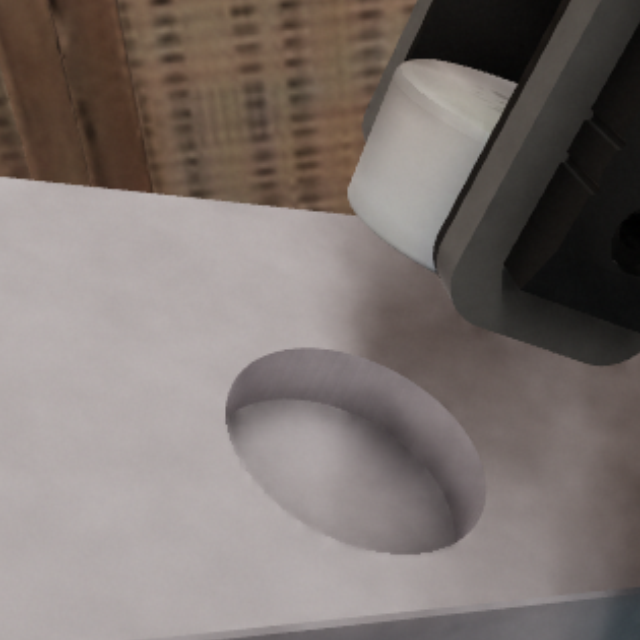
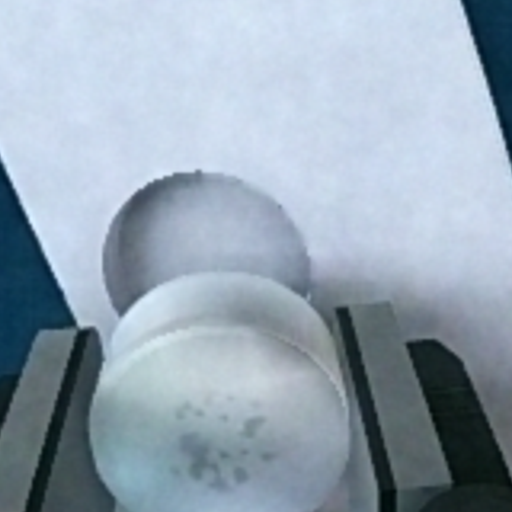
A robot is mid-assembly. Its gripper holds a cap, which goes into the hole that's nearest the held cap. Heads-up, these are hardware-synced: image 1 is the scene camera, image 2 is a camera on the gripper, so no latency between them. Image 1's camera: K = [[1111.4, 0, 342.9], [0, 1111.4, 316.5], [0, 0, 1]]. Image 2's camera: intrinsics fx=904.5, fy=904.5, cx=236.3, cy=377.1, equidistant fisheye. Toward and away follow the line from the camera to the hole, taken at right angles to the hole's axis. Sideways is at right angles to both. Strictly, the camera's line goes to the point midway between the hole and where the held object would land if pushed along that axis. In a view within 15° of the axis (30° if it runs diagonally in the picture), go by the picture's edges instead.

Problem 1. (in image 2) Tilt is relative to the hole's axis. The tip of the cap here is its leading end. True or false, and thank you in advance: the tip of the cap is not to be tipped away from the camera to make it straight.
True
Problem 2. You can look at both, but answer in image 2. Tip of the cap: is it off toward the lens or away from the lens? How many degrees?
Away from the lens, 4°
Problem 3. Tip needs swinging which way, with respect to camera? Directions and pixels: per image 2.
Toward the camera.
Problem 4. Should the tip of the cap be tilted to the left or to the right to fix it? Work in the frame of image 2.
The tip should be tilted to the right.
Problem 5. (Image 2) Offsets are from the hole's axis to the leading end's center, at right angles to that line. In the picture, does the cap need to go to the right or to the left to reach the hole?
It needs to go to the left.
